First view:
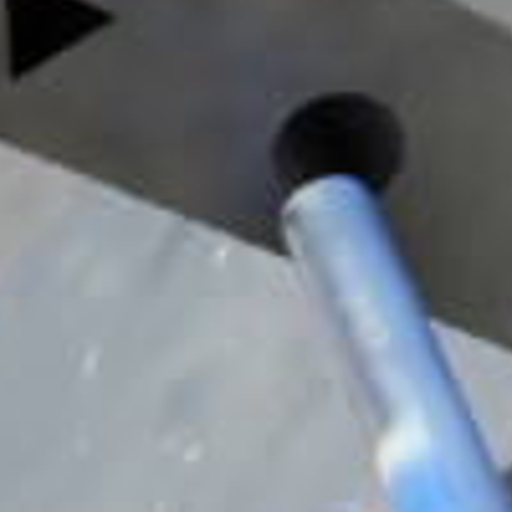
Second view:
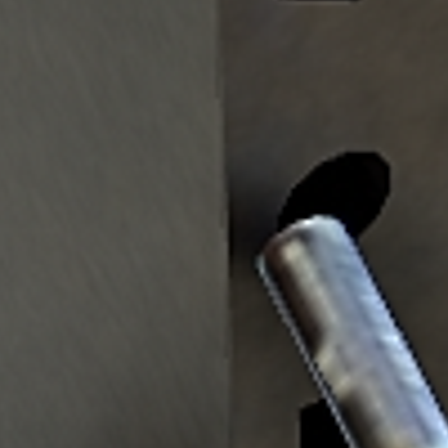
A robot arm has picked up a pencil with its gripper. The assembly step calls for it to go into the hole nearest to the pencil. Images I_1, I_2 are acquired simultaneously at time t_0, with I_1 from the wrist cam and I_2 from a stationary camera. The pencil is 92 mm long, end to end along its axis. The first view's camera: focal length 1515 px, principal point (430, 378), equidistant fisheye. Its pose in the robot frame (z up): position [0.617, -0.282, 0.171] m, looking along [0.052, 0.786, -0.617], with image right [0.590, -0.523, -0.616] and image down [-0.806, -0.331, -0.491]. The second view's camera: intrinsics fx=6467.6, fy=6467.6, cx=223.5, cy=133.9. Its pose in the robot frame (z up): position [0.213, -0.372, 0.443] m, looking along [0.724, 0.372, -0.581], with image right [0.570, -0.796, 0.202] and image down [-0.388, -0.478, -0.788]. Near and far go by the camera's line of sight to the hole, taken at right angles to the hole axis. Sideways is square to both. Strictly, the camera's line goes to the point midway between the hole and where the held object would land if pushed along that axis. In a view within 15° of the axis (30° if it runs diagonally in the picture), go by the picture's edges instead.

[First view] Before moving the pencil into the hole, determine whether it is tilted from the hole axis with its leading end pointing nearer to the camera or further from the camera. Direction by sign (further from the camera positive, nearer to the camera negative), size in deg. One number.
-14
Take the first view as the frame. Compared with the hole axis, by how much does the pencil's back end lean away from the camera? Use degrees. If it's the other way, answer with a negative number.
14
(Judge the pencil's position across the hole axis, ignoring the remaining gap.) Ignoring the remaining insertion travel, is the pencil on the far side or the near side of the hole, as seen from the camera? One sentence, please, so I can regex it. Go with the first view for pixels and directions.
It is on the far side.
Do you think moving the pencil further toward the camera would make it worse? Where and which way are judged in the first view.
No
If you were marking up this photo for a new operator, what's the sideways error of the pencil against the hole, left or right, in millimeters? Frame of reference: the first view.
Left, 3 mm
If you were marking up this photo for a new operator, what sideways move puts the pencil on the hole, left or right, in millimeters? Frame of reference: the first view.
Right, 3 mm
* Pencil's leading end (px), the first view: (325, 211)
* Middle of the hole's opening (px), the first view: (338, 154)
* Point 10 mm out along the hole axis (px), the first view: (365, 213)
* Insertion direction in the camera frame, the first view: [-0.27, -0.60, 0.75]
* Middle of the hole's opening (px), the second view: (334, 204)
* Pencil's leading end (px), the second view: (300, 246)
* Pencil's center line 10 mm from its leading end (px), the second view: (346, 334)
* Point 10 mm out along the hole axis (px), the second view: (396, 271)
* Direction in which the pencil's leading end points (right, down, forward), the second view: [-0.40, -0.77, 0.50]
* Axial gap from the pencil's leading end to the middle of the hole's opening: 2 mm
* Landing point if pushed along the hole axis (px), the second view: (290, 234)
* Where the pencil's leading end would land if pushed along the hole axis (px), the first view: (321, 201)
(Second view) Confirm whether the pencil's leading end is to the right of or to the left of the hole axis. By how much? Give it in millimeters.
5 mm left
